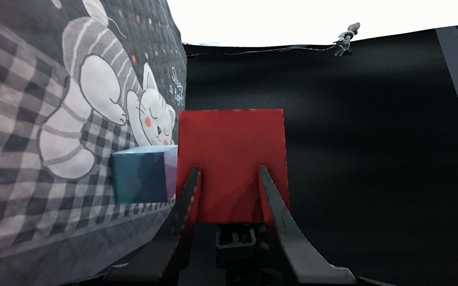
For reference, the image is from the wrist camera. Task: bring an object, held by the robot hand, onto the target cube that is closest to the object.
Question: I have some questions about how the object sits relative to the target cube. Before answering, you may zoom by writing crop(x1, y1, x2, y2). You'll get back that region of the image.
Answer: crop(130, 40, 340, 250)
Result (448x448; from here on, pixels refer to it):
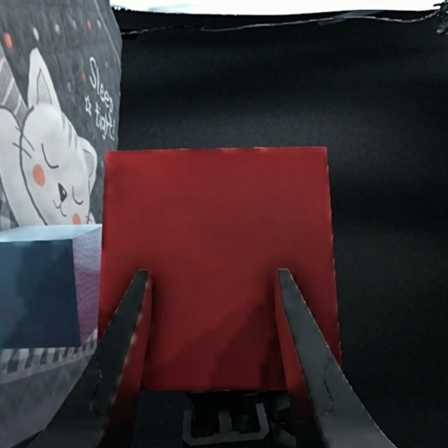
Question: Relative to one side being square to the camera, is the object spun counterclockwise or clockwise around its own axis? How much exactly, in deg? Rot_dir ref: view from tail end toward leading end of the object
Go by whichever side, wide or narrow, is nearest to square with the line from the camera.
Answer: clockwise, 3°
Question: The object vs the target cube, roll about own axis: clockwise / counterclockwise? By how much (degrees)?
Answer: clockwise, 18°
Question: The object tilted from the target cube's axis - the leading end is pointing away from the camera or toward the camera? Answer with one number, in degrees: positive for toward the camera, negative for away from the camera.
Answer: 0
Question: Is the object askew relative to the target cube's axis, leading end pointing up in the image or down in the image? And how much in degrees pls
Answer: up, 1°
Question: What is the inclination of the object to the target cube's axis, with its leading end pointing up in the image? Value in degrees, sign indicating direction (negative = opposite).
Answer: +1
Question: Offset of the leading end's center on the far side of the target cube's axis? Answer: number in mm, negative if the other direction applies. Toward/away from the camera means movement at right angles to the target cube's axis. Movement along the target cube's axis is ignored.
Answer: -17
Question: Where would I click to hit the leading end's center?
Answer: (129, 268)
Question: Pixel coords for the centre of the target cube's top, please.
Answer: (95, 278)
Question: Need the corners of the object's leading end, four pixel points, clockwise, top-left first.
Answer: (105, 150), (149, 202), (145, 346), (93, 391)
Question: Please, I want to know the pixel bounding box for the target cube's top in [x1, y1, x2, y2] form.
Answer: [72, 223, 113, 348]
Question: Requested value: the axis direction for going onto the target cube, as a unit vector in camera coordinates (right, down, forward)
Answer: [-1.00, 0.02, 0.01]
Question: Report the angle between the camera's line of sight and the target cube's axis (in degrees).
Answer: 71°
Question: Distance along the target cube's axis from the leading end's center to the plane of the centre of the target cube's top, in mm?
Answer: 25 mm
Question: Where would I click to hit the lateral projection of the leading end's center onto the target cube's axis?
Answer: (136, 277)
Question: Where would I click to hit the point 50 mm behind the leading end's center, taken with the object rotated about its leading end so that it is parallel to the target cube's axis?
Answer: (217, 266)
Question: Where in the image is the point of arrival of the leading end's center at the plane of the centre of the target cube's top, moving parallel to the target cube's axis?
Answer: (86, 269)
